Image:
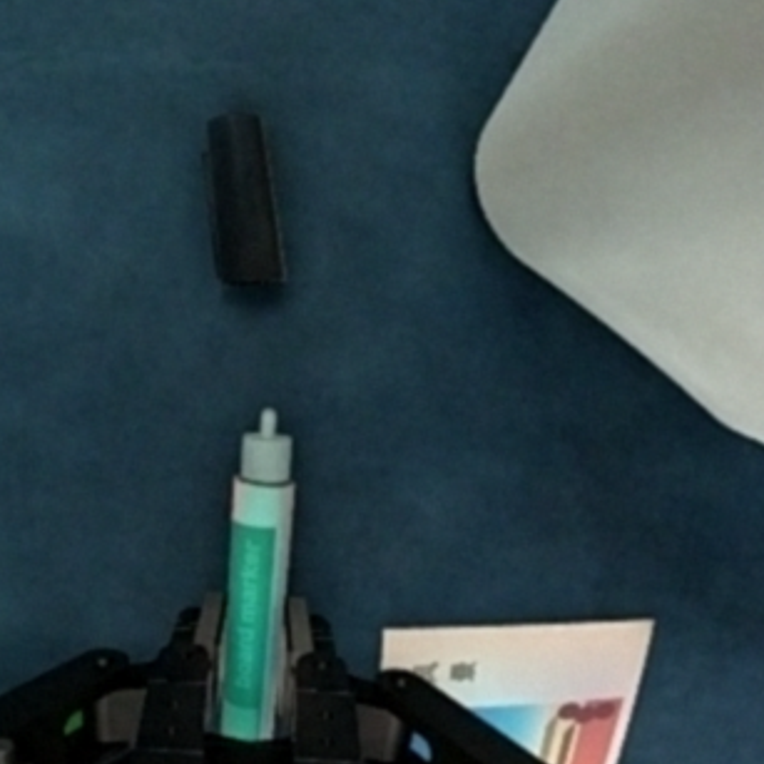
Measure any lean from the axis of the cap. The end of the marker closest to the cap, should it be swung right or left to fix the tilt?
It should be swung left.

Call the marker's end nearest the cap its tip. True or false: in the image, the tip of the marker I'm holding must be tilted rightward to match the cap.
False
